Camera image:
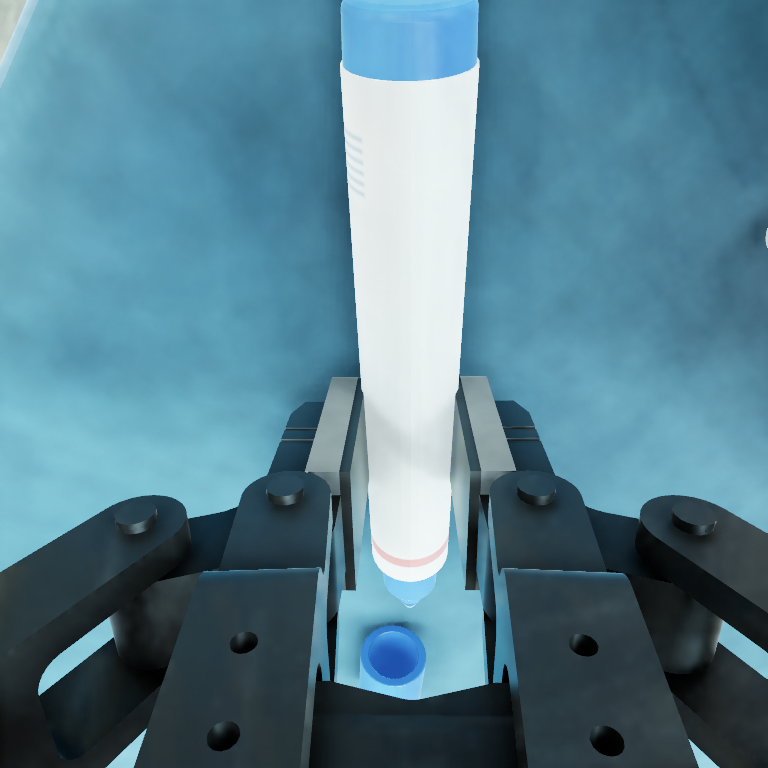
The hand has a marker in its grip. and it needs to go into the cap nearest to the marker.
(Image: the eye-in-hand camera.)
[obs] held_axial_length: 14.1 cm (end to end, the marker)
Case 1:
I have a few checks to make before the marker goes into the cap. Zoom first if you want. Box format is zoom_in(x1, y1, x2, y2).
zoom_in(270, 490, 510, 730)
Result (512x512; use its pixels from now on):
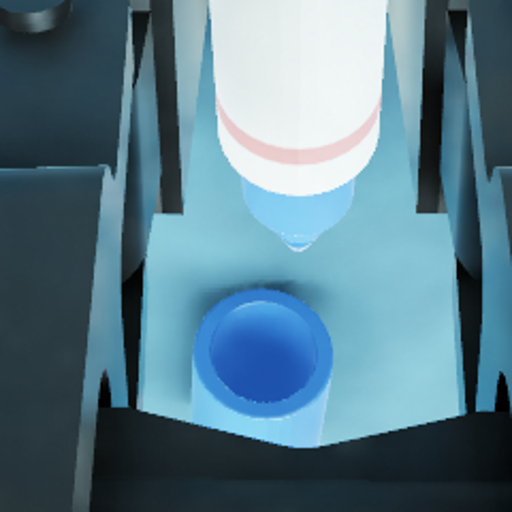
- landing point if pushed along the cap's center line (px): (285, 350)
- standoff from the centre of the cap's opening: 23.9 mm
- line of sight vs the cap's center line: 30.4°
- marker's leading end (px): (298, 246)
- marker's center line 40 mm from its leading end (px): (298, 45)
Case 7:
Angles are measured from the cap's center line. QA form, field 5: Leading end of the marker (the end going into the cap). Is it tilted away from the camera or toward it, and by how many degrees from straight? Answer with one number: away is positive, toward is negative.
4.5°
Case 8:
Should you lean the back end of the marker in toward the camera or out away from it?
away
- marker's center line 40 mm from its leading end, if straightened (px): (325, 24)
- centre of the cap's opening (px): (263, 350)
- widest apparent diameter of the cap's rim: 104 px
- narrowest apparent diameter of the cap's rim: 96 px
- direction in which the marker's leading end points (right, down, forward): [0.03, 0.75, 0.66]
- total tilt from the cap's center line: 5.9°
